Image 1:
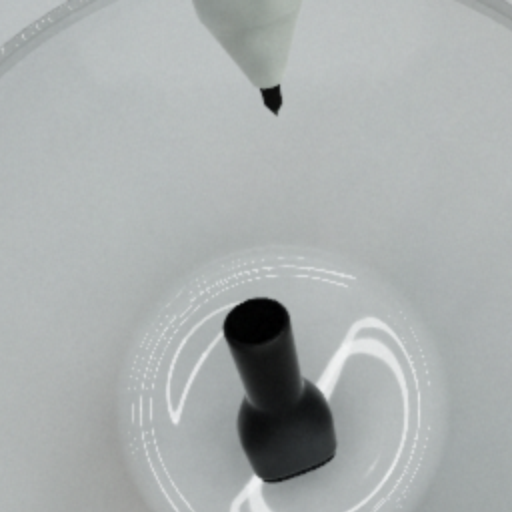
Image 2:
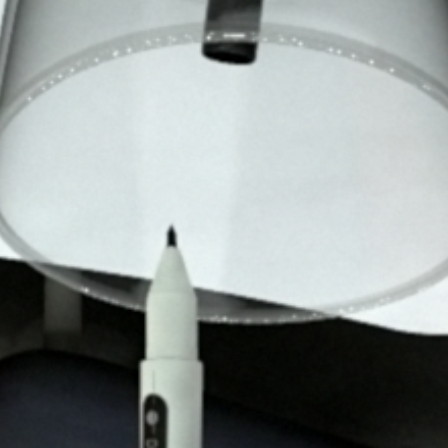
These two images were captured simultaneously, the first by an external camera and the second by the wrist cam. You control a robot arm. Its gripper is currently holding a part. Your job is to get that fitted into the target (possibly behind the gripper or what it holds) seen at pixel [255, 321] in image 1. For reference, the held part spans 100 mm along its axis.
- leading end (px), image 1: (276, 116)
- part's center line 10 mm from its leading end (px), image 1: (258, 38)
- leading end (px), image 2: (171, 222)
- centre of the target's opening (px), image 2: (228, 57)
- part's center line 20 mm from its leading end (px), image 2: (171, 330)
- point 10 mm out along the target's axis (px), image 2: (222, 107)
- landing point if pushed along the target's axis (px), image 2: (193, 44)
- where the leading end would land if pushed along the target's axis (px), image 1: (313, 326)
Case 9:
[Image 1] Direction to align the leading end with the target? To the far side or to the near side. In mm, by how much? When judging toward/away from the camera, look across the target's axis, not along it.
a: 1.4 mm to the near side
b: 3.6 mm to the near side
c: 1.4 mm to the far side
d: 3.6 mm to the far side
d
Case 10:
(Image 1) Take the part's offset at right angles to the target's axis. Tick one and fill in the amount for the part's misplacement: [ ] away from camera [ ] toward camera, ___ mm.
Toward camera, 3.6 mm
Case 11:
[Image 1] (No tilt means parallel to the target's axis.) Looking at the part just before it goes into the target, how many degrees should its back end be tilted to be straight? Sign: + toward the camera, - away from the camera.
-14°
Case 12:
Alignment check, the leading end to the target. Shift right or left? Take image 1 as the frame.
left
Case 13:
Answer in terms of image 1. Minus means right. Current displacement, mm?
-8.0 mm
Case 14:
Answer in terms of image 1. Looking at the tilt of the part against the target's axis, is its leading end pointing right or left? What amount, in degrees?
3 degrees right
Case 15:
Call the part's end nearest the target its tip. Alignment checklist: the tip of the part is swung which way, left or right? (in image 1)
right
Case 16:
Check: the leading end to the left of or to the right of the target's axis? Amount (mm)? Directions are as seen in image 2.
6.4 mm left
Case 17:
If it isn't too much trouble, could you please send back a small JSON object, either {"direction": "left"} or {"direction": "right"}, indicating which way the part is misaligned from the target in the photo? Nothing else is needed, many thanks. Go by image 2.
{"direction": "left"}
